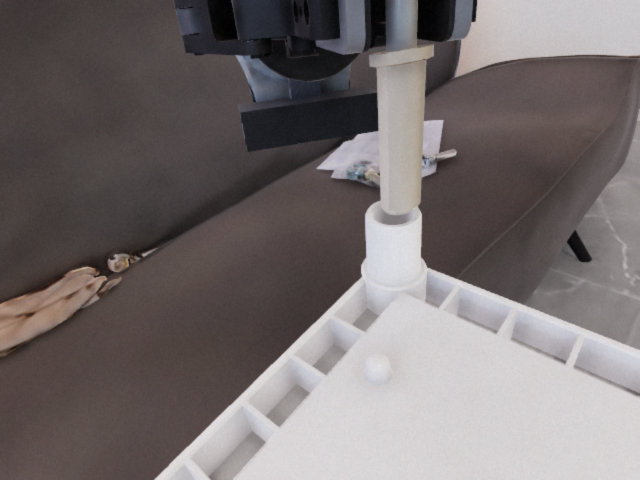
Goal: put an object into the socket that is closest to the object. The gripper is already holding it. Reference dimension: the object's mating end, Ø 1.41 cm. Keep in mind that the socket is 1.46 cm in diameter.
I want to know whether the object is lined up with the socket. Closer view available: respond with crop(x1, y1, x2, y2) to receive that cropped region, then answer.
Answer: crop(320, 60, 540, 280)
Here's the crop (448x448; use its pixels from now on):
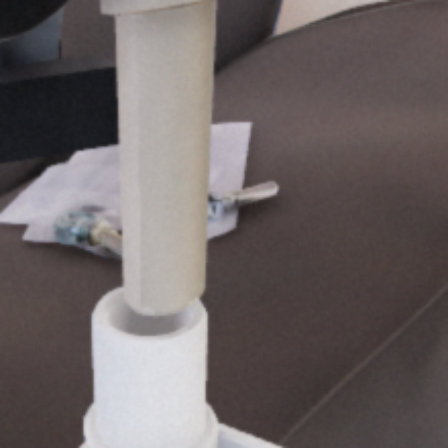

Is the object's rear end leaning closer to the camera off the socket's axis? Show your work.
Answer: Lower end at (163, 304)
30 mm back along its center line: (157, 129)
If it were straight, that would be at (164, 136)
The difference has a component of 8.9 px farther from the camera
At about 2.58 px/mm, that's 8.9 / 2.58 = 3.4 mm
Its rear end leans asin(3.4 / 30) = 7° that way, so its lower end points closer to the camera
Final answer: no

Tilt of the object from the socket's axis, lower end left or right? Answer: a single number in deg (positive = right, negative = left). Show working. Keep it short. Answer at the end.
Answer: Lower end at (163, 304)
30 mm back along its center line: (157, 129)
If it were straight, that would be at (164, 136)
The difference has a component of 7.1 px left
At about 6.72 px/mm, that's 7.1 / 6.72 = 1.1 mm
Its rear end leans asin(1.1 / 30) = 2° that way, so its lower end points right
Final answer: 2

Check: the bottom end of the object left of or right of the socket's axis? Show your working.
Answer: Lower end at (163, 304), socket at (148, 310)
Gap along the axis ≈ 3.0 mm
Pushed straight in, it lands at (163, 319)
Its miss has a component of 14.9 px right
Scale that way ≈ 5.83 px/mm
Offset = 14.9 / 5.83 = 2.6 mm
Final answer: right

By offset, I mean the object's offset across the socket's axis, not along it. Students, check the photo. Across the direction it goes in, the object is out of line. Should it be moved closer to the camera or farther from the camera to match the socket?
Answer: Farther

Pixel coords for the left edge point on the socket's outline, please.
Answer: (104, 310)

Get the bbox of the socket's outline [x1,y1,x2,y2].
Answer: [105, 287, 193, 334]

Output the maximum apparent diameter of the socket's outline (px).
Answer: 88 px

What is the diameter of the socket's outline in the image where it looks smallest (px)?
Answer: 48 px

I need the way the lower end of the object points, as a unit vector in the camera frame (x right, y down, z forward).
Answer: [0.13, 0.86, 0.49]
